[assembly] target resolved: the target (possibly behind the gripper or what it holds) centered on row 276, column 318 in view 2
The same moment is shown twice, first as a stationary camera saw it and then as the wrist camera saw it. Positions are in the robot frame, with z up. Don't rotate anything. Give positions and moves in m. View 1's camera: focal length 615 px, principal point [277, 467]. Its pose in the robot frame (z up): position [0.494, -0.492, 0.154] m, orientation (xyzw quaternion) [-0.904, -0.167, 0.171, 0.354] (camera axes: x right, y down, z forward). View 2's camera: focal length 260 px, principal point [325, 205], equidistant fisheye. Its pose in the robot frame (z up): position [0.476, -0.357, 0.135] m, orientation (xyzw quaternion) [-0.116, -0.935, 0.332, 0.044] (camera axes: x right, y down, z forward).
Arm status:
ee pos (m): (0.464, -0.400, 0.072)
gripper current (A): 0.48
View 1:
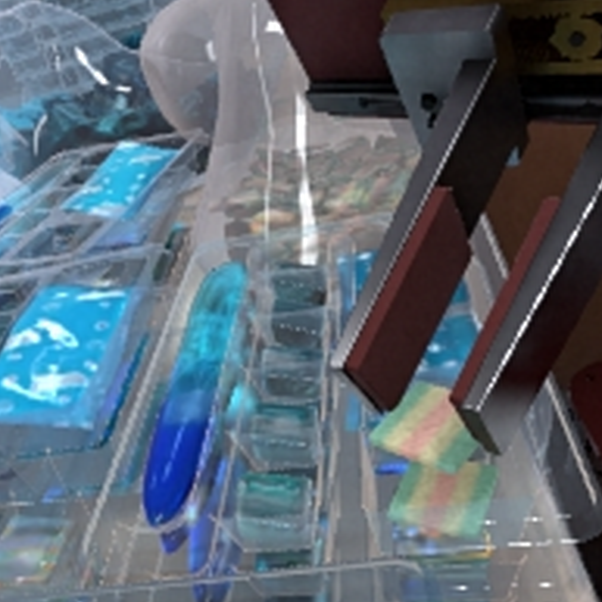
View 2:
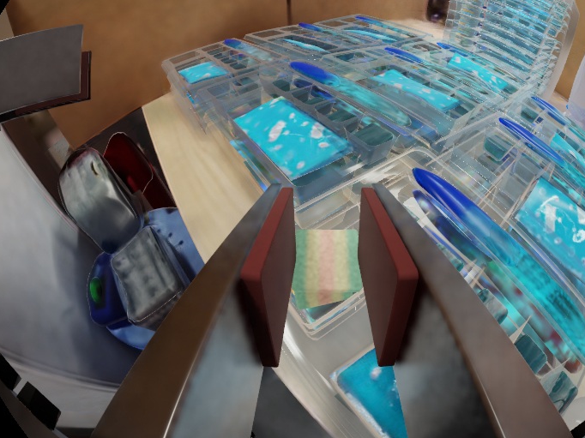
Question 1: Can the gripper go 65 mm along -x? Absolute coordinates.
(0.399, -0.400, 0.072)
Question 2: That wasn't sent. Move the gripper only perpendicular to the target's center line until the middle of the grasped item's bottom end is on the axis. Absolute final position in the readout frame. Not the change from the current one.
(0.466, -0.403, 0.072)
